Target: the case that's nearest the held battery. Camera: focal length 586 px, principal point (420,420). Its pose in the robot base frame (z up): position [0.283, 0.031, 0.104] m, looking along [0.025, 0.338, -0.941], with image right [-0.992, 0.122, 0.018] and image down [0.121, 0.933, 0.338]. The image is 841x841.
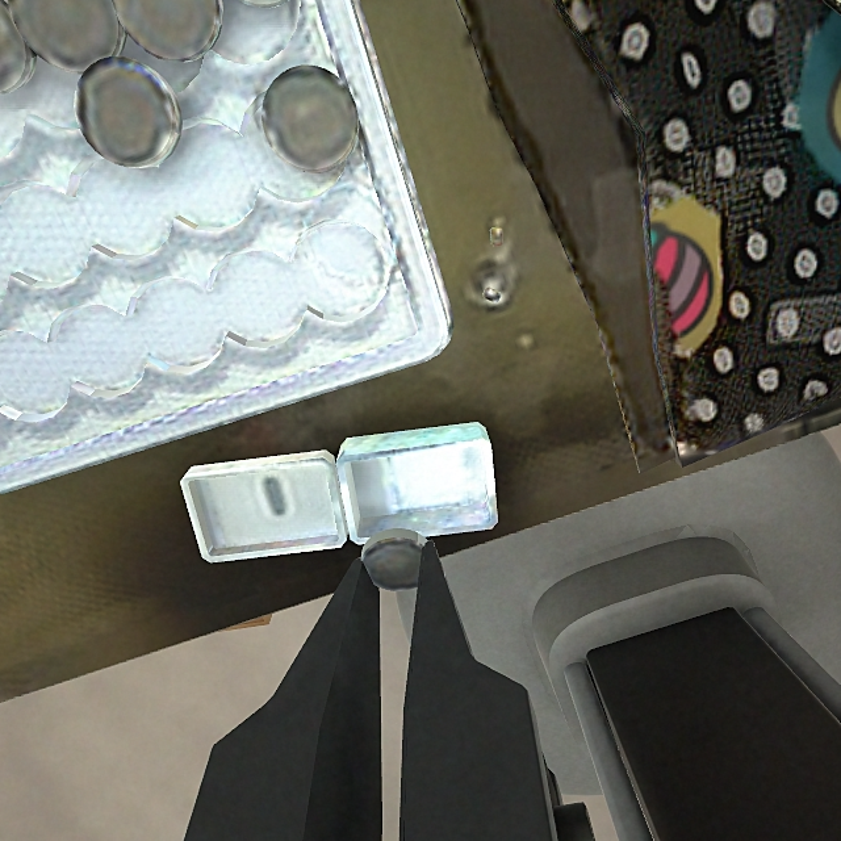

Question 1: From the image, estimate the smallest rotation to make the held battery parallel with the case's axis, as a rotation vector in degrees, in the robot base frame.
[11, -2, 0]
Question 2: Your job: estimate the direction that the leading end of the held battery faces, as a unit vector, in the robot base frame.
[-0.03, -0.20, -0.98]
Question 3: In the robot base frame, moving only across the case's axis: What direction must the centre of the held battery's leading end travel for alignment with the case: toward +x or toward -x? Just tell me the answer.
-x
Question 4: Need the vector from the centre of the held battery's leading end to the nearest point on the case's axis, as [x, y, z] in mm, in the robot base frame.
[-3.9, -3.3, 0.0]
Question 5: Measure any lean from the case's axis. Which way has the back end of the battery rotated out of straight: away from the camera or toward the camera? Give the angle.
Away from the camera, 12°
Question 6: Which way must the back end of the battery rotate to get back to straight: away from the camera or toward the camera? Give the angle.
Toward the camera, 12°
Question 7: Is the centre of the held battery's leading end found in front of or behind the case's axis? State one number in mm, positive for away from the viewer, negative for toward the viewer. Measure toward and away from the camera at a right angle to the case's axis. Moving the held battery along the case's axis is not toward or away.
3.8
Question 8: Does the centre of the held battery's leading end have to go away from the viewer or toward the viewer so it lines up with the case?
Toward
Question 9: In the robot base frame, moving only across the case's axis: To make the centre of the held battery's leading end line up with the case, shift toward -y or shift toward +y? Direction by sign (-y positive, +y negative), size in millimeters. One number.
3.3
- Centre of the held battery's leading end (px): (398,552)
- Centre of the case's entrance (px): (418,493)
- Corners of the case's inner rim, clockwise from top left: (342,462), (483,445), (491,523), (357,538)
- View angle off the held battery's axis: 44 degrees
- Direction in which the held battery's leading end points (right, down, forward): [-0.01, -0.52, 0.85]
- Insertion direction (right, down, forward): [-0.02, -0.34, 0.94]
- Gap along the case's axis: 13.1 mm
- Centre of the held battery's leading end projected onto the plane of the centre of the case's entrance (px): (399,512)
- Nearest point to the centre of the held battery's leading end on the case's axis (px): (419,531)
